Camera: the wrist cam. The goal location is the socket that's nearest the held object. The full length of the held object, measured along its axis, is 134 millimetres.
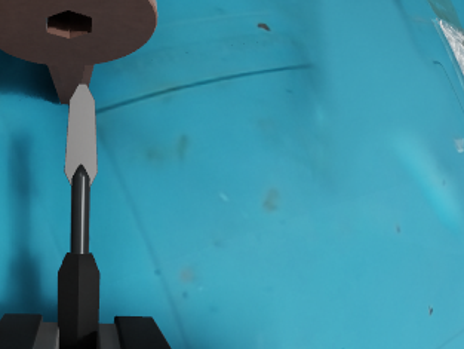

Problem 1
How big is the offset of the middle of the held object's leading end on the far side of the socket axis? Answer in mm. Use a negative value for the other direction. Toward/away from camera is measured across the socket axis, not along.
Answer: 0.4

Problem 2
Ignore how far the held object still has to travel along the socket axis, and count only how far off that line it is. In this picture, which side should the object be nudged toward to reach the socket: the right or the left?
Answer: It should be nudged toward the left.

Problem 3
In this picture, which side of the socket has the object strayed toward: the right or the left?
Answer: It has strayed toward the right.

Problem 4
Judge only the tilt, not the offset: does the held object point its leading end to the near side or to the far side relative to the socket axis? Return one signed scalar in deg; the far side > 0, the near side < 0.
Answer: -8

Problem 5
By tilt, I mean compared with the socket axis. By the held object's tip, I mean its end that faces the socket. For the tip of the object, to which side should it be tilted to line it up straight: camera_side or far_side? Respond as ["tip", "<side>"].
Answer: ["tip", "far_side"]

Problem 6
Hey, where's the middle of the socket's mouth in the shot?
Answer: (68, 25)

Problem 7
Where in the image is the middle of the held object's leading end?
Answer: (82, 84)

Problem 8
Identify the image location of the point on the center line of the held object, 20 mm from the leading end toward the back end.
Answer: (80, 203)

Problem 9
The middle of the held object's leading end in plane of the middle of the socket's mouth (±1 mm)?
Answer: no

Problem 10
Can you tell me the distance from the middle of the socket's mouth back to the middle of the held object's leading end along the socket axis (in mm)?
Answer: 12.6

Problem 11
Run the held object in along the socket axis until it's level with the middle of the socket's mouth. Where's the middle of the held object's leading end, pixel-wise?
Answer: (82, 26)
